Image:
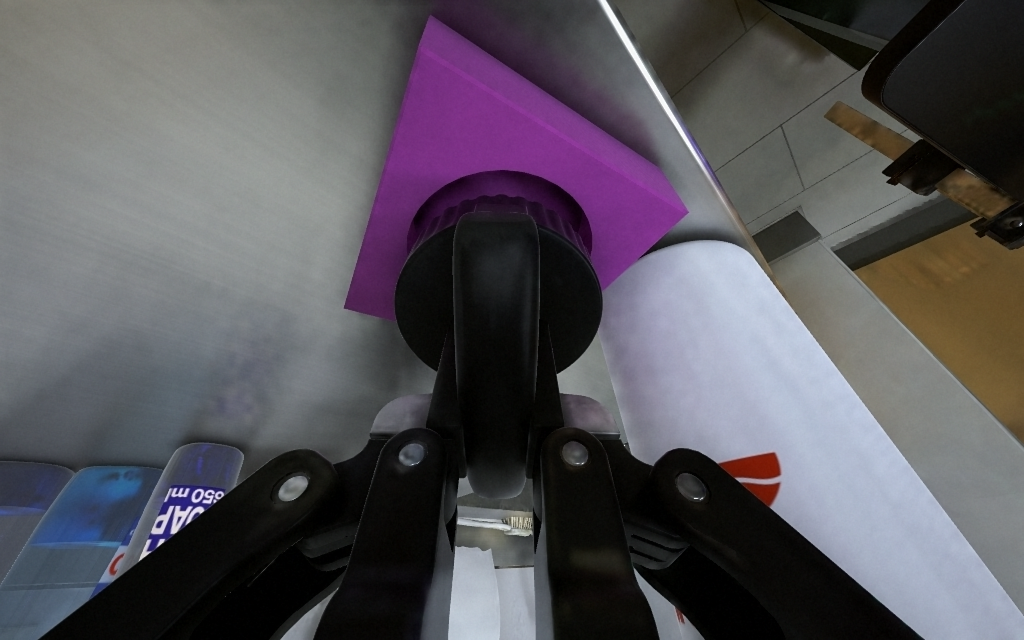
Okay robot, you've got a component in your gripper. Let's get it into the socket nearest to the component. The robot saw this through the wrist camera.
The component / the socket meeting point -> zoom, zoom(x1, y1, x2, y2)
zoom(180, 30, 730, 580)
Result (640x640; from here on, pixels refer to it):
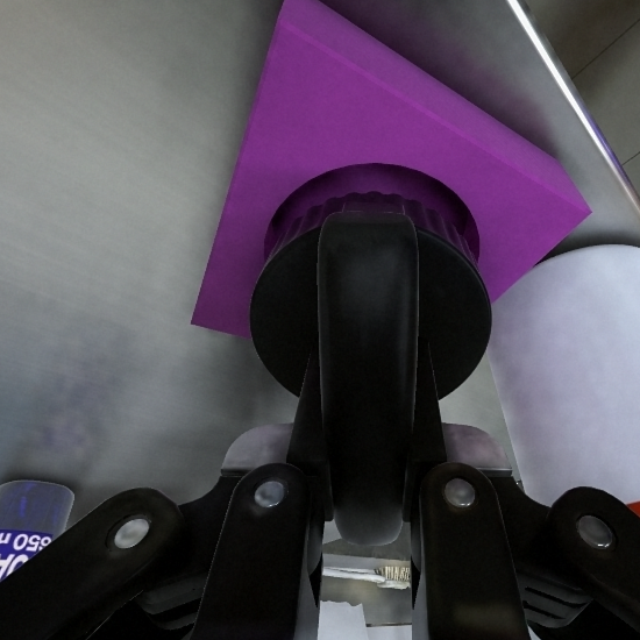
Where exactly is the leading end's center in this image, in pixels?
(373, 298)
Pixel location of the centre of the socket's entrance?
(373, 265)
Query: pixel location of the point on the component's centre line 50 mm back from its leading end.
(369, 414)
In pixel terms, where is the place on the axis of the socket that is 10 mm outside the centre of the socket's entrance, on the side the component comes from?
(375, 286)
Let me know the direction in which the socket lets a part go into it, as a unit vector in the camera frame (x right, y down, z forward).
[-0.07, -0.79, 0.62]
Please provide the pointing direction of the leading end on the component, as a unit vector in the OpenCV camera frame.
[-0.01, -0.60, 0.80]
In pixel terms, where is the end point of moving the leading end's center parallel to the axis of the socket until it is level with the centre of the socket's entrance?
(371, 277)
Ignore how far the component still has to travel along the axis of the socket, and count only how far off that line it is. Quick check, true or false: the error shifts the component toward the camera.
False
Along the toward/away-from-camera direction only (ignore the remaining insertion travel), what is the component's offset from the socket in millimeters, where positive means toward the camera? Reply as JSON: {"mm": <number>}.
{"mm": -5.4}
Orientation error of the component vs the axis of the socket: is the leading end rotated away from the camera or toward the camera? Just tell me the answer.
away
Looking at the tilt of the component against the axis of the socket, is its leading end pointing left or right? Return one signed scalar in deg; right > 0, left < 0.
3
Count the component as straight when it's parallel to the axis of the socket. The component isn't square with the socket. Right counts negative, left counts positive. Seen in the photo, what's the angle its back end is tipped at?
3°
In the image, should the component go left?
No
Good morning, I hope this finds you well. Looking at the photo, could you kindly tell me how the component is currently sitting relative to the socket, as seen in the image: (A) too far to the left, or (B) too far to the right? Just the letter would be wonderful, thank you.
A
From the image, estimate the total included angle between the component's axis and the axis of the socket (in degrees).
16 degrees
